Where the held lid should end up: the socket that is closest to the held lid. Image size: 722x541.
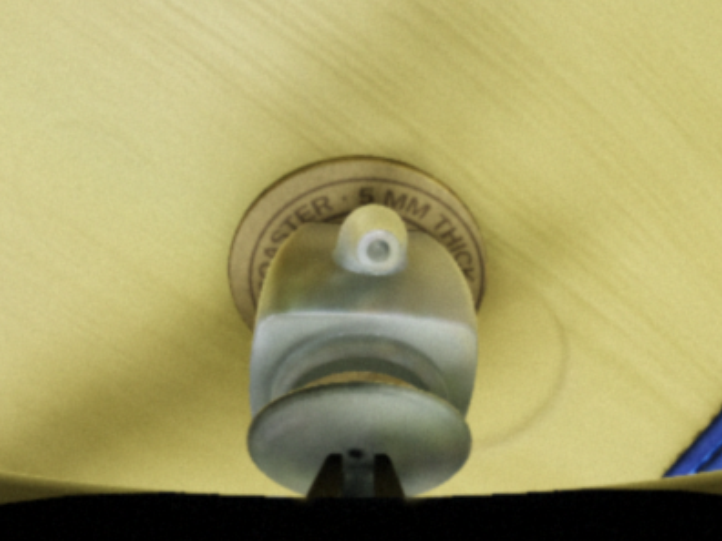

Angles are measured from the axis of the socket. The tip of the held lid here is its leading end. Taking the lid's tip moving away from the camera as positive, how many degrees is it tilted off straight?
-10.2°

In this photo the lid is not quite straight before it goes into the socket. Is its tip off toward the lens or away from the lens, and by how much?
Toward the lens, 10.2°

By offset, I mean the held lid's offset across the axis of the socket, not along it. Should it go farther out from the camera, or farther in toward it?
Farther out from the camera, 6.6 mm.

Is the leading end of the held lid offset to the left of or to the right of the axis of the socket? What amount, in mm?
left, 0.3 mm

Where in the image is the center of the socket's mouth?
(360, 415)

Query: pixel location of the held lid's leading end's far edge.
(359, 450)

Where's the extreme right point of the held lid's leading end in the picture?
(430, 413)

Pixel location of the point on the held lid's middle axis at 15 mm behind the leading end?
(359, 464)

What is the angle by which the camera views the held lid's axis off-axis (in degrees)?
55.8 deg

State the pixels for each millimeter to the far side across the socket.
2.5

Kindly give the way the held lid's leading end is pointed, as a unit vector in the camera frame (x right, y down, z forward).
[0.02, -0.66, 0.75]

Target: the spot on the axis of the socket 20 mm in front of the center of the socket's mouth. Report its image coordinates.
(360, 472)

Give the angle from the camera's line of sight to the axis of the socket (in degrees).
45.8 deg

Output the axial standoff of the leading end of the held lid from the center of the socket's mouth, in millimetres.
5.9 mm

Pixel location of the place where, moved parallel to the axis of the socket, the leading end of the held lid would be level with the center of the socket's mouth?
(359, 398)

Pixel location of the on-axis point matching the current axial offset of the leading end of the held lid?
(360, 431)
